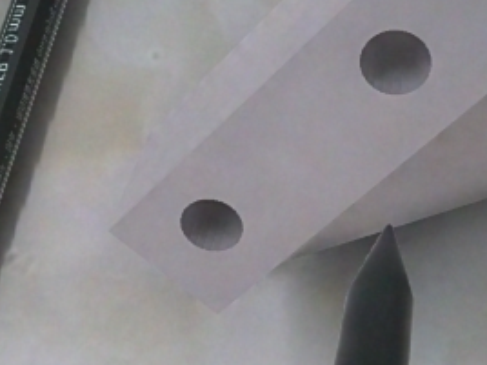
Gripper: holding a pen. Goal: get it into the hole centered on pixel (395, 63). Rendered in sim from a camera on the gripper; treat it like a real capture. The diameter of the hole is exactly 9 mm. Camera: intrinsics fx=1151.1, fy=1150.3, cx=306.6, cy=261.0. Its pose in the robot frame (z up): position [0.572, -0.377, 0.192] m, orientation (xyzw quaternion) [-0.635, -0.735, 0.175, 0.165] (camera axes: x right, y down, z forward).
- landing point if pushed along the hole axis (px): (393, 183)
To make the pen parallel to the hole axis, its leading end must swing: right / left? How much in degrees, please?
left, 1 degree
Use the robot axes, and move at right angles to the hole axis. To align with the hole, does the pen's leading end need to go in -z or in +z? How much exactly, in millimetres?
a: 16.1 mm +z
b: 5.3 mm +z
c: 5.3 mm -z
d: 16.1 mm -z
a
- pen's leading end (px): (389, 224)
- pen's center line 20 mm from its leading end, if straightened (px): (378, 324)
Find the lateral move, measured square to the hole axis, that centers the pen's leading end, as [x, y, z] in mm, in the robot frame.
[-7.5, -2.0, 16.1]
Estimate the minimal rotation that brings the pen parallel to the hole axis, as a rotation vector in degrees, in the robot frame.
[0, 0, 1]
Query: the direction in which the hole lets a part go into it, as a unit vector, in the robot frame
[-0.91, 0.00, -0.42]
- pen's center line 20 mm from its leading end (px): (376, 323)
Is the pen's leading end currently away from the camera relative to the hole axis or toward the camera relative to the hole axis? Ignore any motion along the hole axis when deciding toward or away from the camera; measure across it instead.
away
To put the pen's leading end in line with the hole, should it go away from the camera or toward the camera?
toward
